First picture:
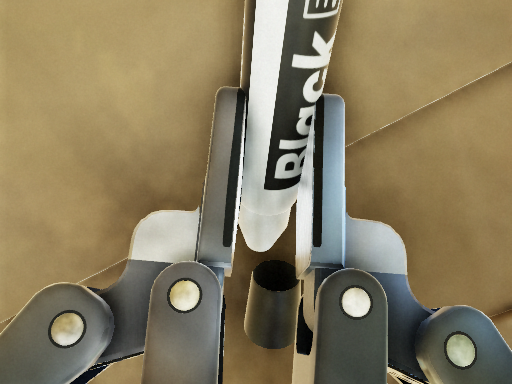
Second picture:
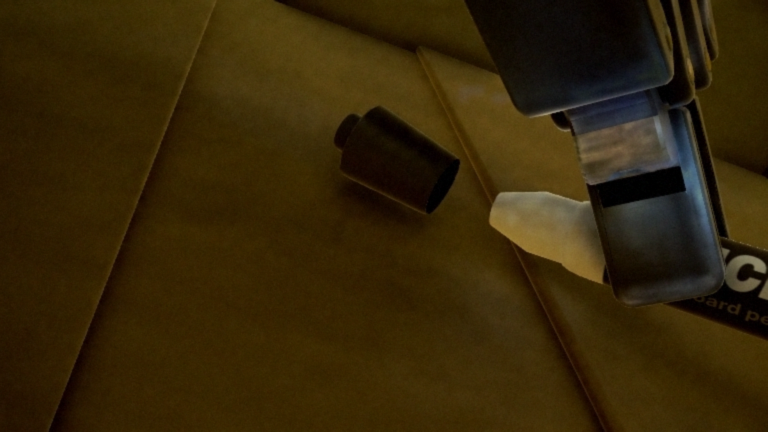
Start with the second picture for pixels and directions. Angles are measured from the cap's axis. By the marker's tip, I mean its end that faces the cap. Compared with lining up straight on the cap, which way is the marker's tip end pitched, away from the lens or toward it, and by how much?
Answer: Away from the lens, 7.4°
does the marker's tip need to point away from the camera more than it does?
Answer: no
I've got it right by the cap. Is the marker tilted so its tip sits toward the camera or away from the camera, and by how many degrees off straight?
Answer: Tip away from the camera, 7.4°
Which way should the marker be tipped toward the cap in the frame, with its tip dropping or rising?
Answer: rising
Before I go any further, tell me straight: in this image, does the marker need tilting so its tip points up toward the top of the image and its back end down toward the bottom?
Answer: Yes
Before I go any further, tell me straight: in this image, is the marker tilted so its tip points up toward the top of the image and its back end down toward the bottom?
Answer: No
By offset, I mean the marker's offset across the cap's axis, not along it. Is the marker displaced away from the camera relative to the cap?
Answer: Yes
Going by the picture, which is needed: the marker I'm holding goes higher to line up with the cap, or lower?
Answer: lower
